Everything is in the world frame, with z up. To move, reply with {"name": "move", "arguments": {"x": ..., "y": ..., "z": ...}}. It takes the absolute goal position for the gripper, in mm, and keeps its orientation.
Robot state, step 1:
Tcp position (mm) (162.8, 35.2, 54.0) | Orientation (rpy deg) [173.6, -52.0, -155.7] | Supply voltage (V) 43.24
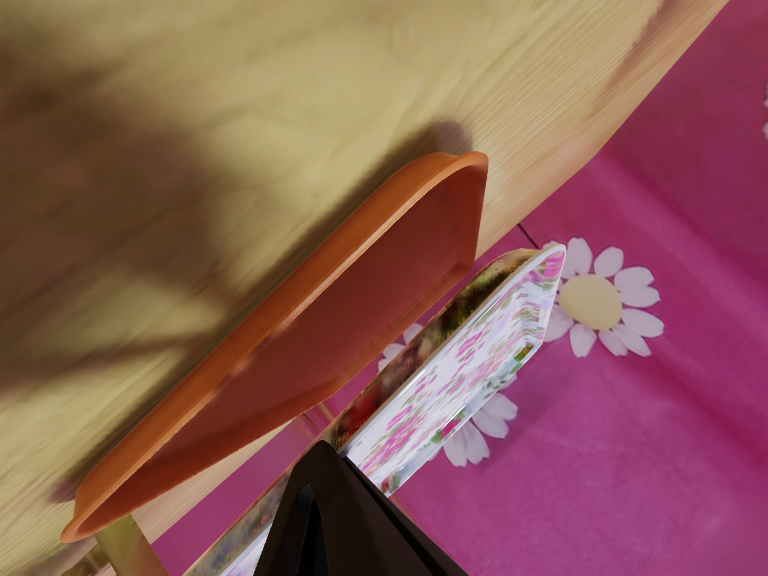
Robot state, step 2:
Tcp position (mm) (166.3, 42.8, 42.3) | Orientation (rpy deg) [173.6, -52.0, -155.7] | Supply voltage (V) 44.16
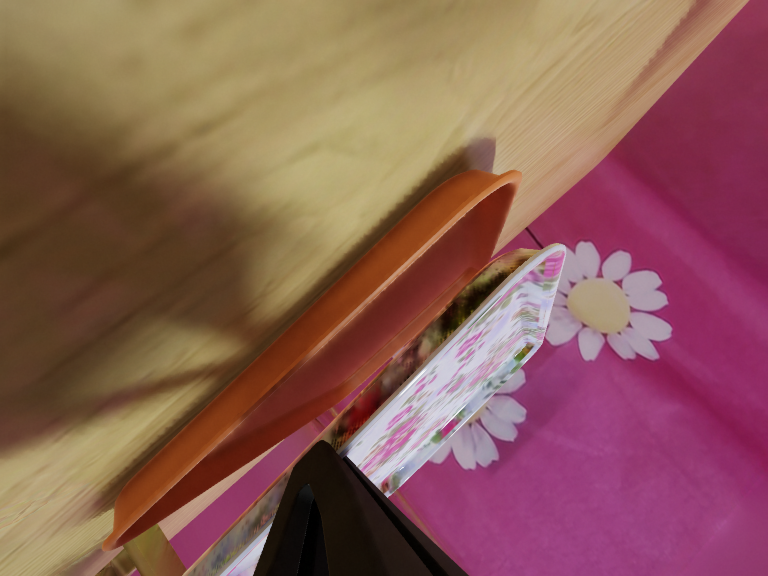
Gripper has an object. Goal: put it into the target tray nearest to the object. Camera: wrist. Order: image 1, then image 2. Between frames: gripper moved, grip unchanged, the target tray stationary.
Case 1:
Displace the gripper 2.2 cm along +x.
{"name": "move", "arguments": {"x": 188.3, "y": 42.8, "z": 42.3}}
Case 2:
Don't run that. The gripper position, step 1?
(162.8, 35.2, 54.0)
